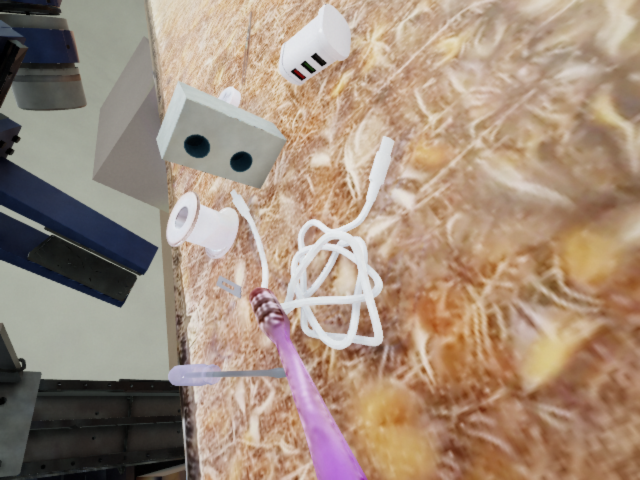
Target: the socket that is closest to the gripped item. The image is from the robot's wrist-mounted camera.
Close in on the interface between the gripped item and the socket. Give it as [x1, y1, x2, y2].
[70, 120, 400, 450]
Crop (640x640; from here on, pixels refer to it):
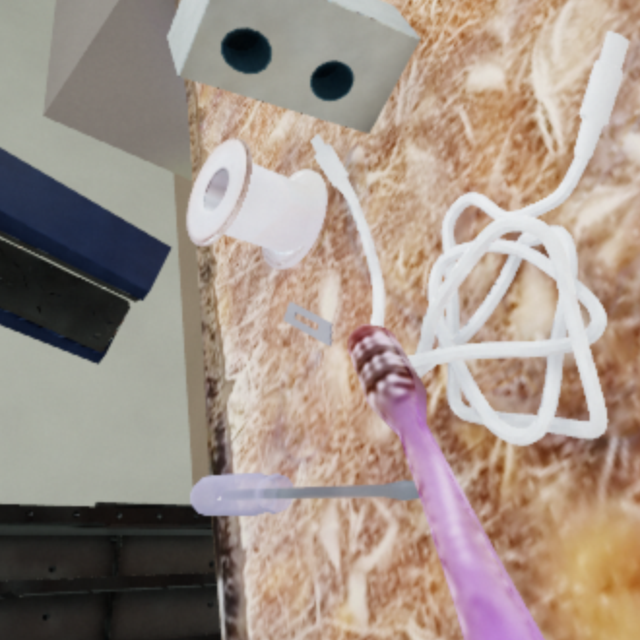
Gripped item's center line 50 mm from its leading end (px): (429, 471)
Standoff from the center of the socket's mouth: 155.3 mm
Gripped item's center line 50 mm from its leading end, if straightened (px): (441, 502)
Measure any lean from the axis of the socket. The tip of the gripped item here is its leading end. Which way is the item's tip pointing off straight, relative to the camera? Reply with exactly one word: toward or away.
away
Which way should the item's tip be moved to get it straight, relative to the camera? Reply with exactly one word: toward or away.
toward
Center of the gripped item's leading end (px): (368, 334)
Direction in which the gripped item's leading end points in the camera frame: [-0.38, -0.43, 0.82]
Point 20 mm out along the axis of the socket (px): (257, 75)
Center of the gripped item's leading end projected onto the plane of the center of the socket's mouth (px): (249, 60)
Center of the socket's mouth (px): (246, 51)
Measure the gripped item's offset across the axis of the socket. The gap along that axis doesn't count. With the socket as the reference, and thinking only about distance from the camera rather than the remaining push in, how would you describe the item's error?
Further from the camera than the target
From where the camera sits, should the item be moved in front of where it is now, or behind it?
in front
